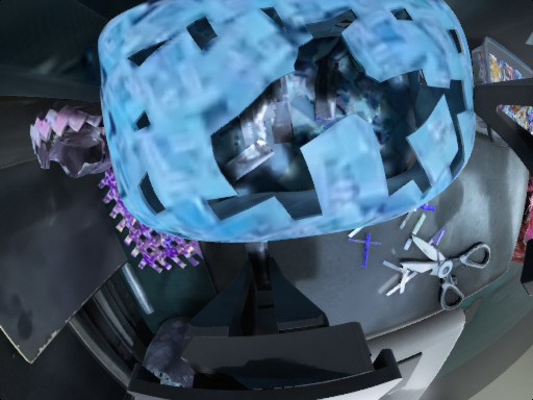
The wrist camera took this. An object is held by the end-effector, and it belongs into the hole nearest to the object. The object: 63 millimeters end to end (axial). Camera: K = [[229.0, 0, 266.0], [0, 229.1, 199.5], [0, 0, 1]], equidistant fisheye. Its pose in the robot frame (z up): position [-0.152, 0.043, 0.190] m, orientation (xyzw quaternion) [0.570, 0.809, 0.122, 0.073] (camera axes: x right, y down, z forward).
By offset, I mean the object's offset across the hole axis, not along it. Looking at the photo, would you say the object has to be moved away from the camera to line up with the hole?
No
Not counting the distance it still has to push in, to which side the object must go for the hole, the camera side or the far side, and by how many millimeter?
To the camera side, 10 mm.
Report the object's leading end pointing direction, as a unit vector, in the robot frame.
[0.84, 0.42, -0.33]
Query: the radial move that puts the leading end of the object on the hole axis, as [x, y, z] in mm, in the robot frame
[-0.3, 0.5, 10.3]
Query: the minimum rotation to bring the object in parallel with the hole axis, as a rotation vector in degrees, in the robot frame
[9, -17, 0]
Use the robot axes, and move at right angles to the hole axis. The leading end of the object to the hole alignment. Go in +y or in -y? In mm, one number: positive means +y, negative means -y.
1
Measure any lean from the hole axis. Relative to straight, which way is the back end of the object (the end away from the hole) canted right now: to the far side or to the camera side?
Camera side
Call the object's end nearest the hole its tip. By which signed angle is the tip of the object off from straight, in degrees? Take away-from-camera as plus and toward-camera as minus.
+20°
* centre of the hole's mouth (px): (268, 306)
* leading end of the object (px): (266, 290)
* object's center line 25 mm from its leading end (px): (262, 272)
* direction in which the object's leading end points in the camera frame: [0.10, 0.80, 0.59]
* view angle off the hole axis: 47 degrees
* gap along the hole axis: 9 mm
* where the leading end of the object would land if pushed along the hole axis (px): (267, 298)
